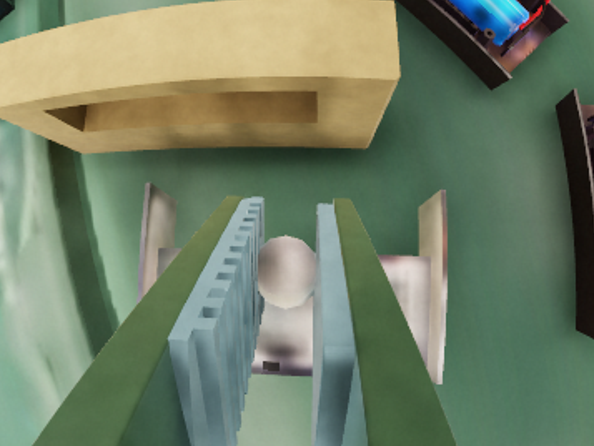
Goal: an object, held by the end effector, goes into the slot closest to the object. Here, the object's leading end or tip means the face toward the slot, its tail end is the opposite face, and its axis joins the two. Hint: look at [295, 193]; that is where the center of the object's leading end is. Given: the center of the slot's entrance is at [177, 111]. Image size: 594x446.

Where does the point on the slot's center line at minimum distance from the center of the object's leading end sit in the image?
[171, 190]
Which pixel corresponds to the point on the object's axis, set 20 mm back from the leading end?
[292, 275]
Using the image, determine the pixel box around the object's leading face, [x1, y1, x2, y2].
[145, 182, 445, 207]
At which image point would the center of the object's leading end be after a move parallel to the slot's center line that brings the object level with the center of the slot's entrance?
[297, 113]
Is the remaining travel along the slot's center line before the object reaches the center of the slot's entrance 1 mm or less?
No
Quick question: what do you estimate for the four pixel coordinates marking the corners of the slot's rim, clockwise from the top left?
[41, 110], [317, 91], [317, 122], [83, 132]
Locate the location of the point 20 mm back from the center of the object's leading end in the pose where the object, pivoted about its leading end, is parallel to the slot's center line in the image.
[292, 275]
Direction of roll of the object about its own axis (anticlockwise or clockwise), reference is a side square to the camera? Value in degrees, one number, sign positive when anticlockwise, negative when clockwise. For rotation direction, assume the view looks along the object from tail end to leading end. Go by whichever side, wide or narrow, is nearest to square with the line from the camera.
3
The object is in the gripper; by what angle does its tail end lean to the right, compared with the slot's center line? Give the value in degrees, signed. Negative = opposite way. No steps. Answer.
-1
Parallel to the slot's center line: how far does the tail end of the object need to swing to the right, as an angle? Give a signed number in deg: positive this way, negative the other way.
1
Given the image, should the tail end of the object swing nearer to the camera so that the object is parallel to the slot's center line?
No
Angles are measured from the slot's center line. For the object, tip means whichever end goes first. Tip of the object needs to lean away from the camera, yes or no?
No
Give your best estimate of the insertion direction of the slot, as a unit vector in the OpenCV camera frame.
[0.03, -1.00, 0.01]
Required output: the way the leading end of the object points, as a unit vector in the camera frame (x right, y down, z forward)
[0.04, -0.99, 0.09]
